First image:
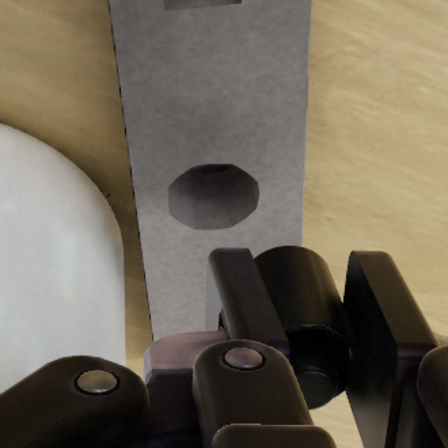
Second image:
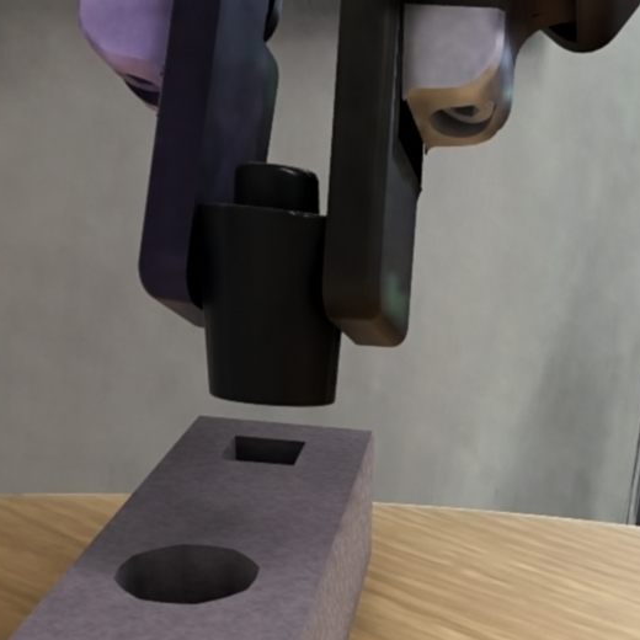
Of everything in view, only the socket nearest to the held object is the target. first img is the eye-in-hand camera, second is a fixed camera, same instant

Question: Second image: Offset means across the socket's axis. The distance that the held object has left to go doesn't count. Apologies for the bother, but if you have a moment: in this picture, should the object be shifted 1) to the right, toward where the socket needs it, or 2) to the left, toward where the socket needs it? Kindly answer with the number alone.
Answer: 2

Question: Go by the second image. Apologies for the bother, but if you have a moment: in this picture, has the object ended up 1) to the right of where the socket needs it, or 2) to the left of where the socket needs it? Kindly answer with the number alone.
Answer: 1

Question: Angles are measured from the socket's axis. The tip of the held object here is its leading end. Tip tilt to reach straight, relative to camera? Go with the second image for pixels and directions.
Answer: 11° away from the camera.

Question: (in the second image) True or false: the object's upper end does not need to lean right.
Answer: true

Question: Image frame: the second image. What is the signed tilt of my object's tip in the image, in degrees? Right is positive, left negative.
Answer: -2°
